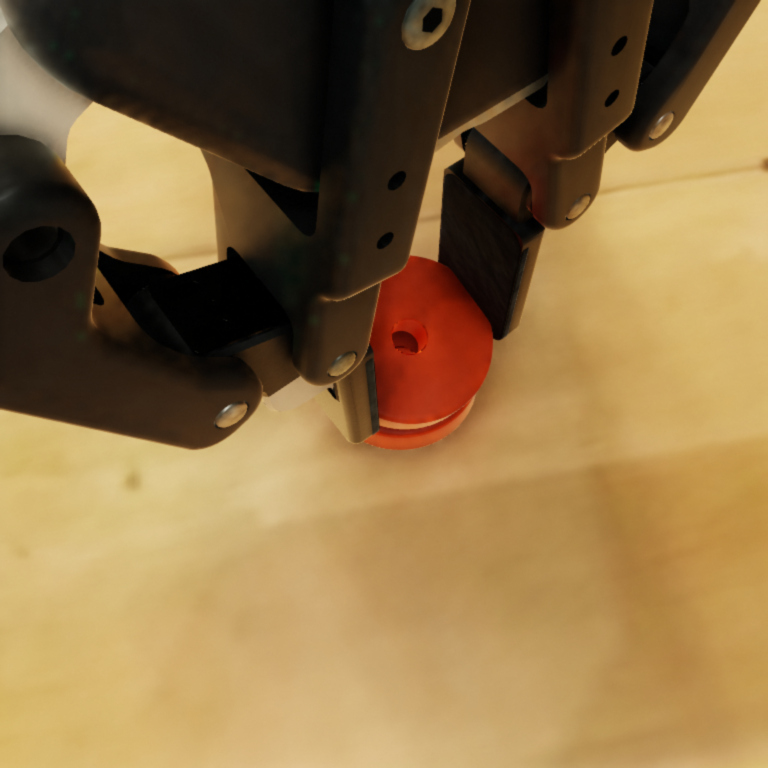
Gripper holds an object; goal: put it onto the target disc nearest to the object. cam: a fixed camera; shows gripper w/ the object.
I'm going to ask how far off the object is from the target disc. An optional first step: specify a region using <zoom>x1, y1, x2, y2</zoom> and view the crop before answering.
<zoom>240, 130, 590, 480</zoom>
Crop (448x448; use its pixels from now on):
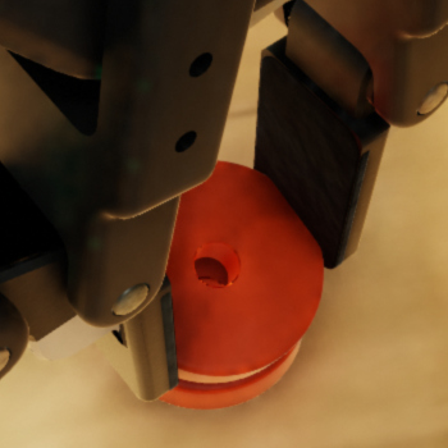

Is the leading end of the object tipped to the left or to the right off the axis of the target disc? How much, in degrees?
Left, 10°

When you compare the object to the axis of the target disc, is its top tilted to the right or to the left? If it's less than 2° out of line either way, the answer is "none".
Right

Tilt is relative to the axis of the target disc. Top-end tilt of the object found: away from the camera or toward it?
The top end is tilted 14° toward the camera.

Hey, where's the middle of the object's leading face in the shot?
(206, 278)

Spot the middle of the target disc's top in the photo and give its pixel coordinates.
(204, 296)

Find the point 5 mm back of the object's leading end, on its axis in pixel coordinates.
(212, 270)

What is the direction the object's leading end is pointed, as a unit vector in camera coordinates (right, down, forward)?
[-0.16, 0.21, 0.97]

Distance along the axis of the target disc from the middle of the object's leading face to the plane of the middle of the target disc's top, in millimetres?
6.4 mm

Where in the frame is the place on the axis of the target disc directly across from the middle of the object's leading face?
(205, 278)

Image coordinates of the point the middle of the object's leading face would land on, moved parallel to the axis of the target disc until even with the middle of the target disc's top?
(206, 295)
